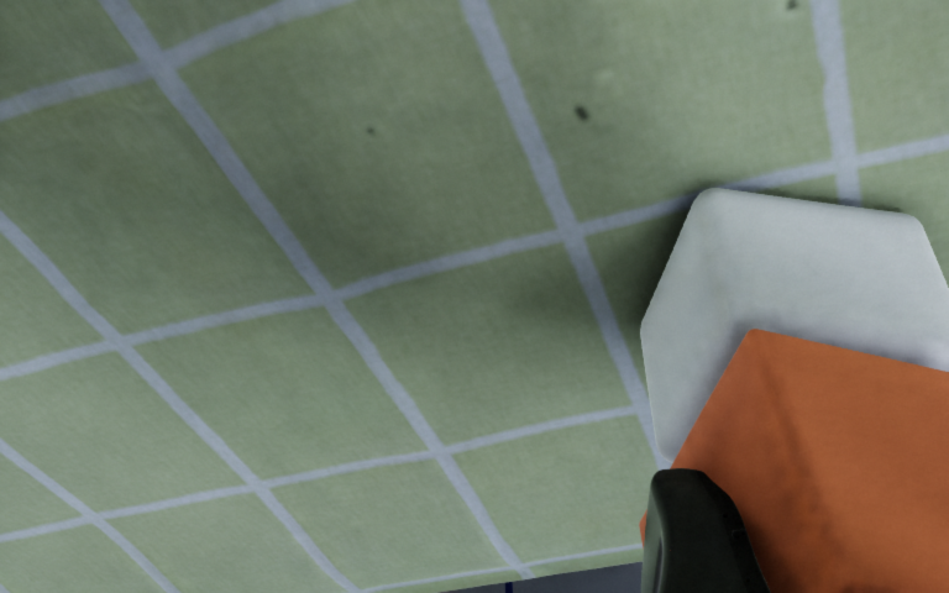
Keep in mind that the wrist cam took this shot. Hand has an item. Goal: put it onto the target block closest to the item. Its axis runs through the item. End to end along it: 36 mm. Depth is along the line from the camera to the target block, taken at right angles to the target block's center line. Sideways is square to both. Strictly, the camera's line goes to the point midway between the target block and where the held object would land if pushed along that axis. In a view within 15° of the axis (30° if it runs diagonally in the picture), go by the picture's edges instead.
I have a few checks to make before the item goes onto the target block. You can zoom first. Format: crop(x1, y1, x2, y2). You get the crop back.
crop(439, 83, 949, 593)
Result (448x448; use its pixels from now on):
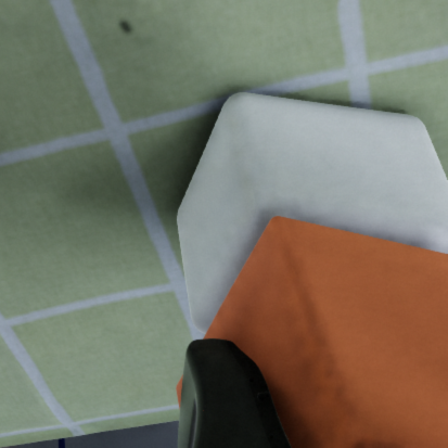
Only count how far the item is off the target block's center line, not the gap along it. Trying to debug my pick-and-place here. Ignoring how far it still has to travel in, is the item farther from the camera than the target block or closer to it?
Closer
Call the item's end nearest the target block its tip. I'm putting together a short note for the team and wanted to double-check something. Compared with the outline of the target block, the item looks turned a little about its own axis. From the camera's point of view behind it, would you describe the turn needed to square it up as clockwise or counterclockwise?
Counterclockwise
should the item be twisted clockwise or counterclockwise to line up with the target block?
counterclockwise
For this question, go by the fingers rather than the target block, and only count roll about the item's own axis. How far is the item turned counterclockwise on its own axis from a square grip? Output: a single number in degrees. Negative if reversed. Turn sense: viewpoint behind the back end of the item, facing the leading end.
-16
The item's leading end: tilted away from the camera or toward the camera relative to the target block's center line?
away
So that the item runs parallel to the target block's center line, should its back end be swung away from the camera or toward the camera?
away
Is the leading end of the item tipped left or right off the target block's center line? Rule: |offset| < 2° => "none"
left
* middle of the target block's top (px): (324, 294)
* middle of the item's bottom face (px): (331, 328)
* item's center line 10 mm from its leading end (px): (352, 382)
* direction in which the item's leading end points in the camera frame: [-0.01, -0.61, 0.80]
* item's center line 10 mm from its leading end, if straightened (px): (347, 390)
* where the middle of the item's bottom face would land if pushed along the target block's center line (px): (318, 277)
